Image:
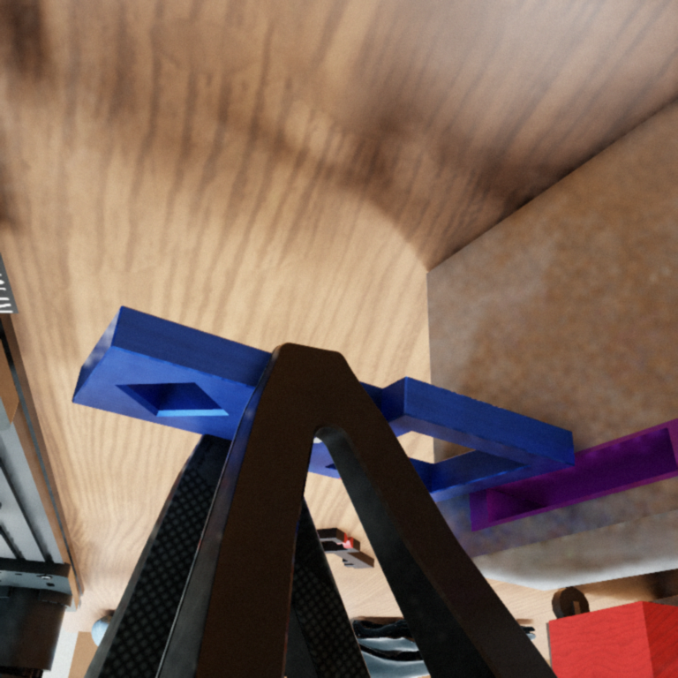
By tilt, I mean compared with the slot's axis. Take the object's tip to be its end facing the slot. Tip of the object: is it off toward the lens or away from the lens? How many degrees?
Toward the lens, 4°

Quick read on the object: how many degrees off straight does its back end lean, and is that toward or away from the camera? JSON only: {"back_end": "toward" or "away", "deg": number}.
{"back_end": "away", "deg": 4}

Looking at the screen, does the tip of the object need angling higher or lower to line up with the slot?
Lower

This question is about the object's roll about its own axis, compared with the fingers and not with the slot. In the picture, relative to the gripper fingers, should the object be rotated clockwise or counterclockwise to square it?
It should be rotated counterclockwise.

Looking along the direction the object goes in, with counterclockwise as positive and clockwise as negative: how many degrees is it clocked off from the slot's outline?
-5°

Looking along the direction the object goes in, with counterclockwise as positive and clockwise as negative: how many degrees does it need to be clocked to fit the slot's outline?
5°

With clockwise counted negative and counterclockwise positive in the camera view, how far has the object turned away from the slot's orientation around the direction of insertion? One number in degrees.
-5°

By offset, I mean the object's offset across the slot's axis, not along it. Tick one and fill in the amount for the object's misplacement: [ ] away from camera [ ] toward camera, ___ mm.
Away from camera, 17 mm
